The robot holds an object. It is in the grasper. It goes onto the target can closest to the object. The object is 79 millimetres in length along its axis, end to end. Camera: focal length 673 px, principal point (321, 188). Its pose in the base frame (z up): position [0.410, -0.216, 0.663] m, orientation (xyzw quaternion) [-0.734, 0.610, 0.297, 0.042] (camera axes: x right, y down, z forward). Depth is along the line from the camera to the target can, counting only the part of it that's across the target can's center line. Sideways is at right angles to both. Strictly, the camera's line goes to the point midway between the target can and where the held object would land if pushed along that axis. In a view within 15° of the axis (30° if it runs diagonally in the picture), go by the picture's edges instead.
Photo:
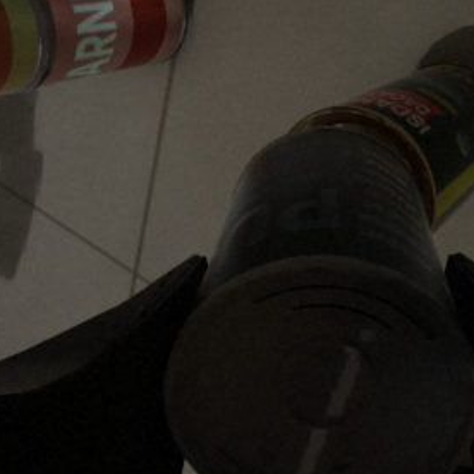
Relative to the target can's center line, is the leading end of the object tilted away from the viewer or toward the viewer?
away

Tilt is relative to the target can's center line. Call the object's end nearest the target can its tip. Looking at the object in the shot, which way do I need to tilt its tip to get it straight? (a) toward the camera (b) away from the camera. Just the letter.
a

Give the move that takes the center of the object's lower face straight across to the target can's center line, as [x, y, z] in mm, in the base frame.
[2.3, 0.7, 0.0]

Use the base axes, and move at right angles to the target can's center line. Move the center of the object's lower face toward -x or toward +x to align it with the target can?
+x

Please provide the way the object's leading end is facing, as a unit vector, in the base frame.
[-0.04, 0.47, -0.88]

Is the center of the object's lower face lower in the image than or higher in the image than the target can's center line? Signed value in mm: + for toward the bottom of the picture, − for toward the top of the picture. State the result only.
2.1

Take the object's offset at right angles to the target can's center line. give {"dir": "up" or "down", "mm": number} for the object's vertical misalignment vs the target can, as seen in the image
{"dir": "down", "mm": 2.1}

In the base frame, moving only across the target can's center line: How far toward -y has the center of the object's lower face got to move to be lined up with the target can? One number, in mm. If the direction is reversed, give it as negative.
-0.7

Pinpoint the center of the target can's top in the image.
(348, 195)

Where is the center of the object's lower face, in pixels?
(327, 219)

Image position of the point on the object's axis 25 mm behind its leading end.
(325, 259)

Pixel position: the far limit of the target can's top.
(290, 235)

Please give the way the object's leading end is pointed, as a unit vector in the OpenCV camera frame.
[0.02, -0.35, 0.94]

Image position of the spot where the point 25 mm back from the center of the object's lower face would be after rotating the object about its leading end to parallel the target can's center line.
(278, 253)

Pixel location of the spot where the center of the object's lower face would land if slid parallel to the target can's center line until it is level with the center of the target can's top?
(349, 203)
